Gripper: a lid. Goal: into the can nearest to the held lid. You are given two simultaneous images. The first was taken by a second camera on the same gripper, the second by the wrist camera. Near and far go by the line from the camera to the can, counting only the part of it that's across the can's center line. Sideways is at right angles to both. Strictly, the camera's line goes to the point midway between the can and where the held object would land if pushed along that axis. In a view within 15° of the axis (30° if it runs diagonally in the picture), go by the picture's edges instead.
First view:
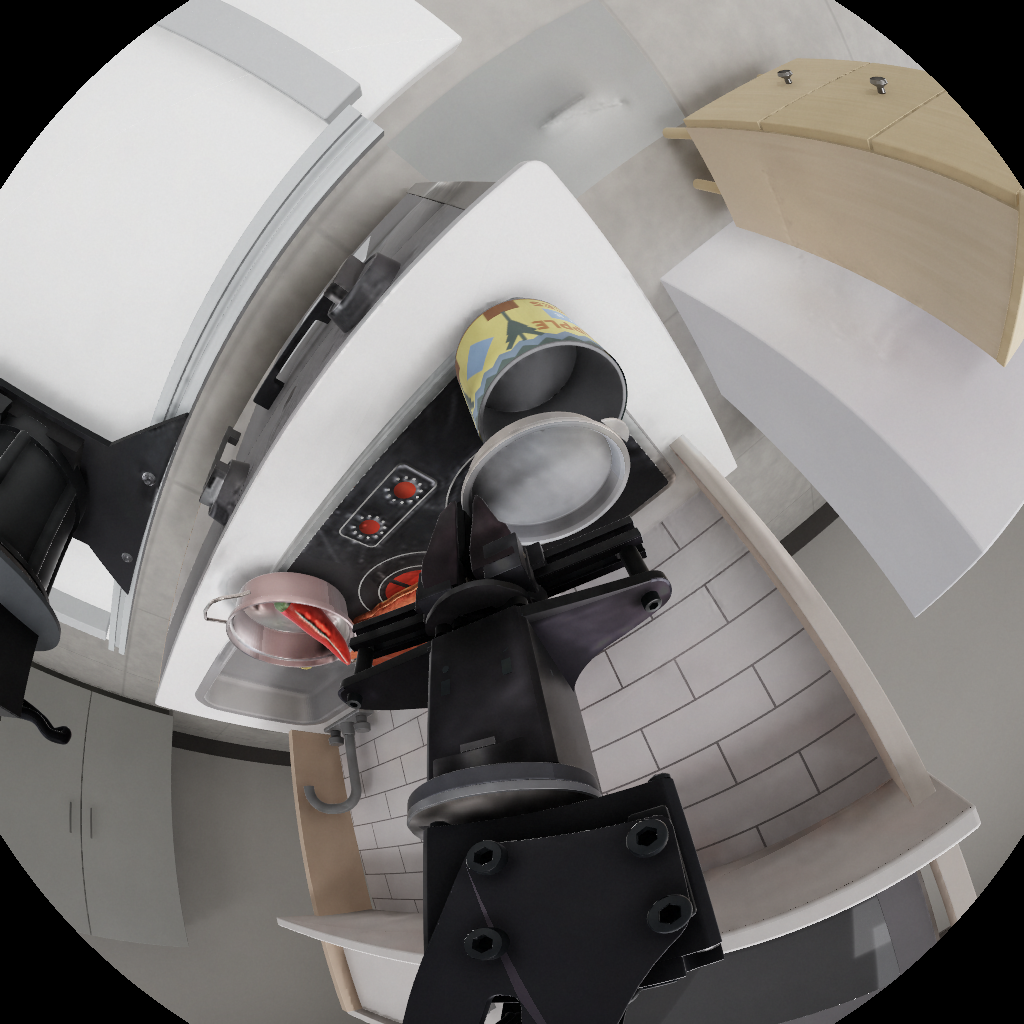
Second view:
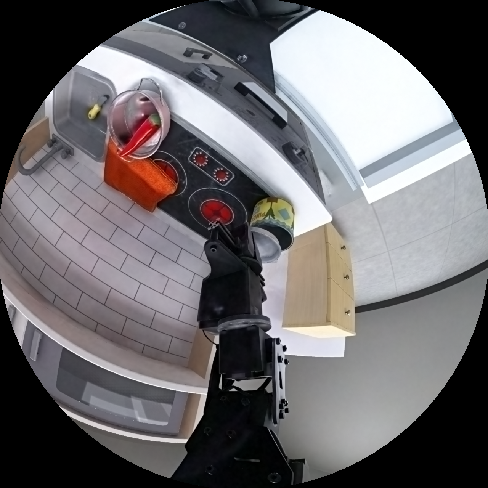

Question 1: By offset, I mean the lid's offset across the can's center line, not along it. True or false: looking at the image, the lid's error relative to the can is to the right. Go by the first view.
False
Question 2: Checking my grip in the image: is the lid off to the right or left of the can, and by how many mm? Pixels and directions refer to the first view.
Left, 16.3 mm
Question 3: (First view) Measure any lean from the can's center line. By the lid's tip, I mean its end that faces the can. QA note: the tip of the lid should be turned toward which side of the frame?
Left
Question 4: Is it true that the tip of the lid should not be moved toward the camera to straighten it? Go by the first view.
Yes
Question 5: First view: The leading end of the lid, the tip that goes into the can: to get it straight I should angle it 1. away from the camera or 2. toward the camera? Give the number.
1
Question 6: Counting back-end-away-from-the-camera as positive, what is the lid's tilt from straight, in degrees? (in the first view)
2 degrees
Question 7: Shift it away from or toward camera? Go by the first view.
Toward
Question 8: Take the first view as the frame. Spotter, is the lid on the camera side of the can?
No
